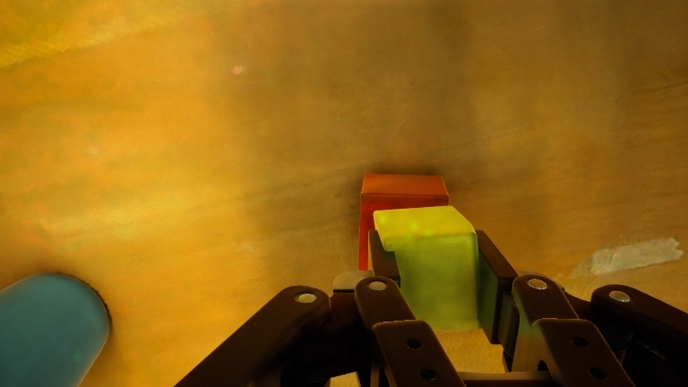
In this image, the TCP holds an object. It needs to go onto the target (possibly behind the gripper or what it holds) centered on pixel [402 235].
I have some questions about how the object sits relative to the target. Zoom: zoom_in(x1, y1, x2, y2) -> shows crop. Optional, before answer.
zoom_in(290, 150, 490, 350)
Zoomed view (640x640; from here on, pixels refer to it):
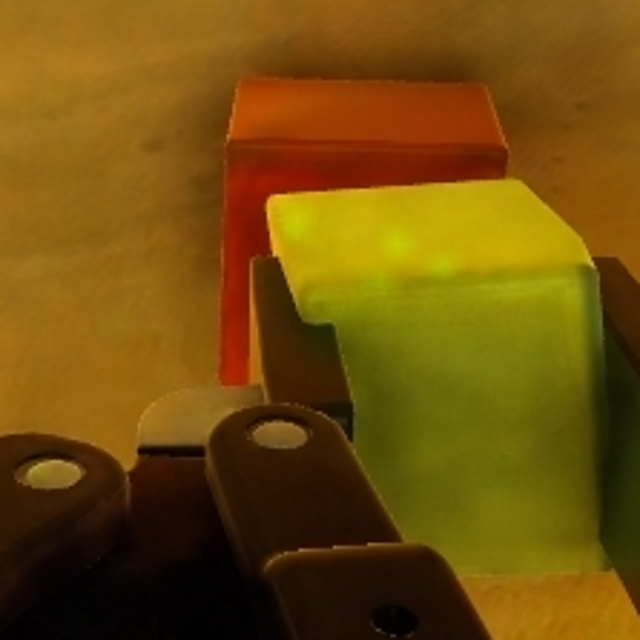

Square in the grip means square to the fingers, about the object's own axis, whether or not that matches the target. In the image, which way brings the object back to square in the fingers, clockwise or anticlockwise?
clockwise

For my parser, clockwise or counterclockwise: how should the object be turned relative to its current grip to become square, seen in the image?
clockwise

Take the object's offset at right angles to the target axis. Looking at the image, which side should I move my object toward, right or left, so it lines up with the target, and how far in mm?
Left, 5.3 mm

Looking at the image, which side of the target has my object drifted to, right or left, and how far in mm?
Right, 5.3 mm

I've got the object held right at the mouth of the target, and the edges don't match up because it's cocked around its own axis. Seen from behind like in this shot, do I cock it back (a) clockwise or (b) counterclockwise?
a

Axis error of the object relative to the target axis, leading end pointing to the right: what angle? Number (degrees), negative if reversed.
0

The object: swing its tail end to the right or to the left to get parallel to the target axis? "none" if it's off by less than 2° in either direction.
none

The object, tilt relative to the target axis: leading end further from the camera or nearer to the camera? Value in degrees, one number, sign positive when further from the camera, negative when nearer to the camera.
+1

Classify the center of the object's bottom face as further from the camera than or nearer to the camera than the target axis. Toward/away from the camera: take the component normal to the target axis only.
nearer

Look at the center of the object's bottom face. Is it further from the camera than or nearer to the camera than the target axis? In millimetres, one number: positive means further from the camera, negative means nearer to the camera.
-4.6
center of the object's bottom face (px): (407, 313)
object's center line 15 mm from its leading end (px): (417, 372)
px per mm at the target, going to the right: 7.5
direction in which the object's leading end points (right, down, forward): [0.08, -0.31, 0.95]
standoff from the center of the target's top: 23.0 mm
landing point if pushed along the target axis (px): (394, 236)
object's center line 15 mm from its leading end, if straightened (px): (417, 374)
